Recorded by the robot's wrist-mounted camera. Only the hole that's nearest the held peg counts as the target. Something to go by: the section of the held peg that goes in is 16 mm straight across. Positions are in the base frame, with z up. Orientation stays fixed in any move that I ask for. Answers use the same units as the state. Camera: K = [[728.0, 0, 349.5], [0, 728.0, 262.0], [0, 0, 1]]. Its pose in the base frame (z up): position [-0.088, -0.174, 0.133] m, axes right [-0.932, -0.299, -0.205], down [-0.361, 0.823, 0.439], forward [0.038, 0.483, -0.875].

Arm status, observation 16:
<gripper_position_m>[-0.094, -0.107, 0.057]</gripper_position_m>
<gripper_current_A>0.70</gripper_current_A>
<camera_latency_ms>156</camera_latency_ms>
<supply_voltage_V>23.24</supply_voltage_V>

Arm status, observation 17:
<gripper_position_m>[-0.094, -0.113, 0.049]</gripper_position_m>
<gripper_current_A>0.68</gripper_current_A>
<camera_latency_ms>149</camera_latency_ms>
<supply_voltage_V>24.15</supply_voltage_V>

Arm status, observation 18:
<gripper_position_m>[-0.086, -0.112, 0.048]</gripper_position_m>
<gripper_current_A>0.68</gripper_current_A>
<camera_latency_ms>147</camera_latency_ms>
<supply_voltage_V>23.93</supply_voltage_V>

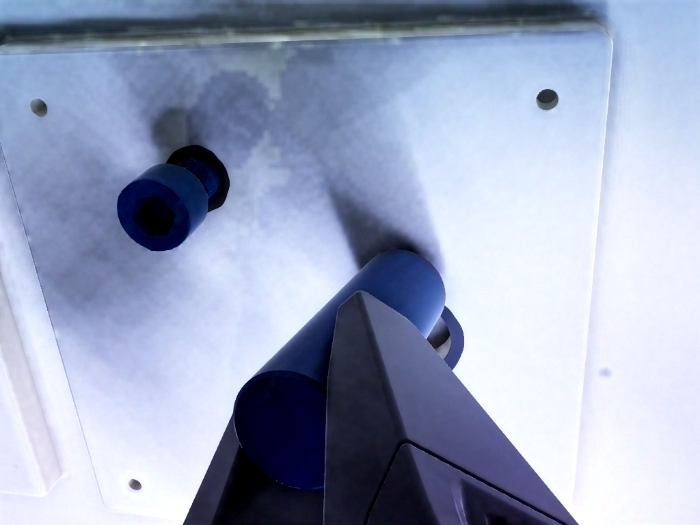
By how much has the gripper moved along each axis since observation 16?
[0.008, -0.005, -0.009]
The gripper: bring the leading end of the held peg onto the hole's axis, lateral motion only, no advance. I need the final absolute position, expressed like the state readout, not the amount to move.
[-0.090, -0.101, 0.048]
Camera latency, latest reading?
147 ms
